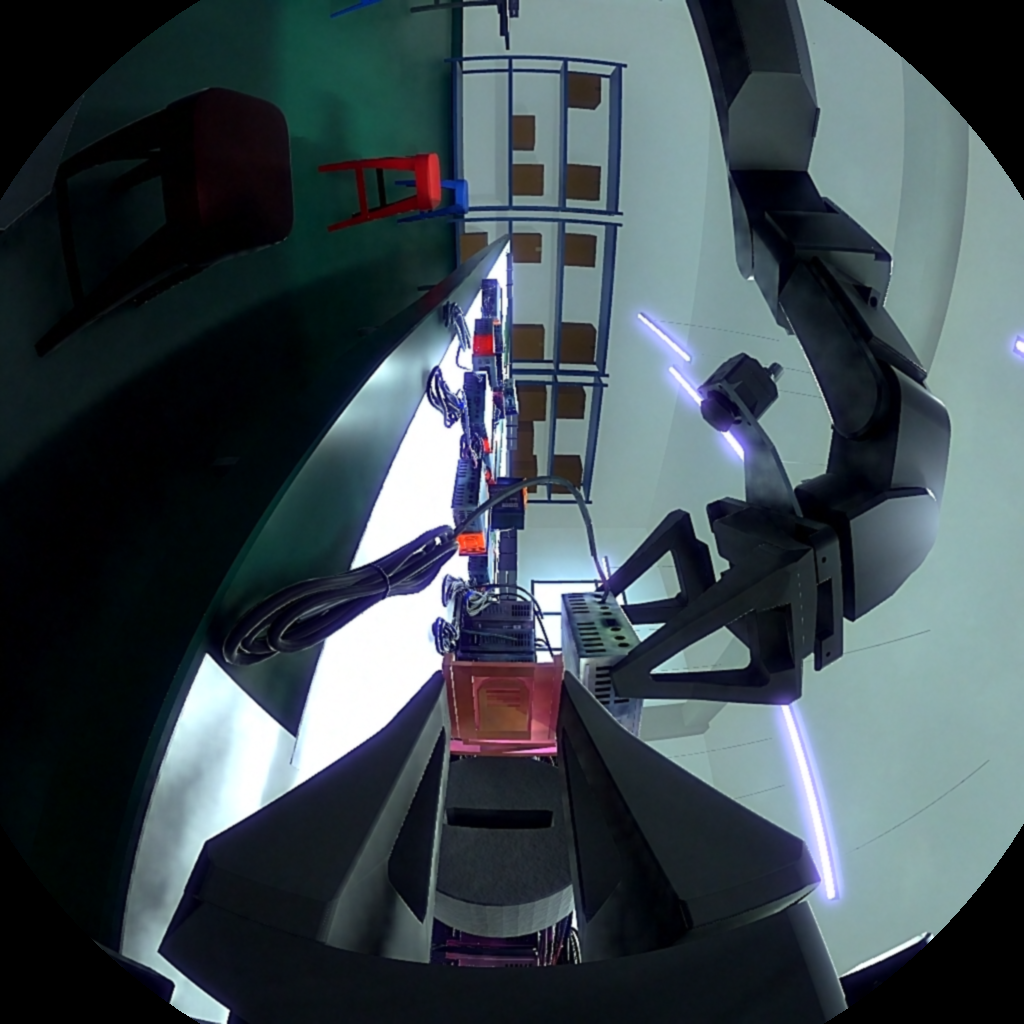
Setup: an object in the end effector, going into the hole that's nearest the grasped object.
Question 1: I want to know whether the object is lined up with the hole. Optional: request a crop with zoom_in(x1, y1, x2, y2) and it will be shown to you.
zoom_in(350, 590, 670, 910)
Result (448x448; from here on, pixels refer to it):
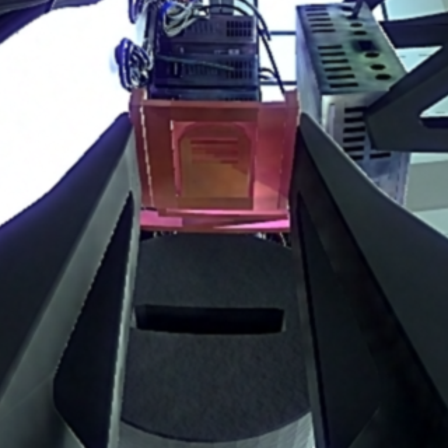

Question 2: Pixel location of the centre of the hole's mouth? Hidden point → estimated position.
(207, 320)

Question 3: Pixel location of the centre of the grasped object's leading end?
(215, 225)

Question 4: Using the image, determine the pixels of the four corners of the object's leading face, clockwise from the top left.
(138, 215), (294, 217), (295, 232), (136, 229)

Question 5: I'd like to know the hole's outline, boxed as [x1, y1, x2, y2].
[129, 303, 286, 334]

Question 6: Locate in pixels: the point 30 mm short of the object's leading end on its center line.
(214, 124)

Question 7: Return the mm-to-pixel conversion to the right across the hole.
4.2

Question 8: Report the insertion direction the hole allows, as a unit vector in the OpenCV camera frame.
[-0.01, 0.99, 0.16]

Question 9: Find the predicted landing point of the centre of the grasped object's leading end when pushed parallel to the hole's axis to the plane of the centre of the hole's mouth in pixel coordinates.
(216, 321)

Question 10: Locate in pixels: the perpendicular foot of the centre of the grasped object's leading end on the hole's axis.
(206, 225)

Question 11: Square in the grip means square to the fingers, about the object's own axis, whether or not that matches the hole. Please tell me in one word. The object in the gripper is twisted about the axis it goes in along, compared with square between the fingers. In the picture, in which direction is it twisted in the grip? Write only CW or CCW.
CW

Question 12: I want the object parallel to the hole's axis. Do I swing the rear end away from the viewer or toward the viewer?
Away

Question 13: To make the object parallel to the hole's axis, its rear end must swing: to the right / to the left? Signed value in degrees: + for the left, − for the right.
0
